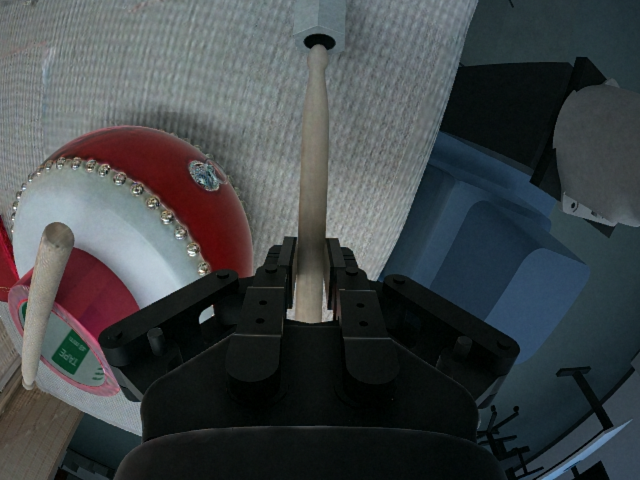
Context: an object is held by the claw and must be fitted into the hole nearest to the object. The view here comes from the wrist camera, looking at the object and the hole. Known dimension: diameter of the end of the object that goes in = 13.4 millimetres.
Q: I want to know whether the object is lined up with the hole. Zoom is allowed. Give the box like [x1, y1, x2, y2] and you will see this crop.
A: [250, 0, 380, 130]
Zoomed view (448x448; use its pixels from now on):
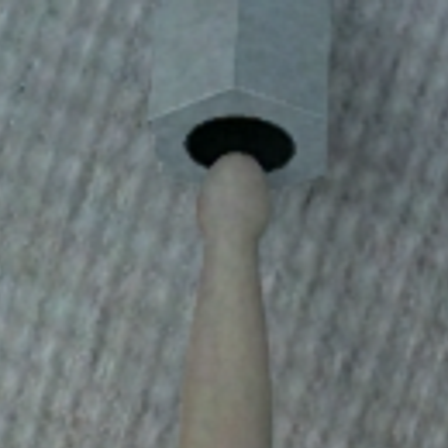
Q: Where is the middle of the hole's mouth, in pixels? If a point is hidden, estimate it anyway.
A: (239,146)
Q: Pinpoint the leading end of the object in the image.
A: (237,158)
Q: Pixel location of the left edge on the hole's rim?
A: (188,144)
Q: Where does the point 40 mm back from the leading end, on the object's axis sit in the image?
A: (228,346)
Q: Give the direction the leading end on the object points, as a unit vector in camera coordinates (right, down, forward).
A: [0.03, -1.00, -0.05]
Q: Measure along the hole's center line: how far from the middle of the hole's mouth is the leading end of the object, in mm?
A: 5.2 mm
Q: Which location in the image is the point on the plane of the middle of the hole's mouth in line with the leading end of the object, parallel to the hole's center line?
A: (238,137)
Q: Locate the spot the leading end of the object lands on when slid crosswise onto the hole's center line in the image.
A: (238,168)
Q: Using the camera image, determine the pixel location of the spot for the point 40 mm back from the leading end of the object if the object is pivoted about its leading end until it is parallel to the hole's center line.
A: (225,344)
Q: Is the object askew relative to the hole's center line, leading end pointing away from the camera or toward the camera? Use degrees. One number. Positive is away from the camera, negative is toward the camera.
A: -1
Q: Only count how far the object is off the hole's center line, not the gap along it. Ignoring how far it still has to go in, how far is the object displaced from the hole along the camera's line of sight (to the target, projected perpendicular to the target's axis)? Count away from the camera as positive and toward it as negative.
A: -3.3 mm
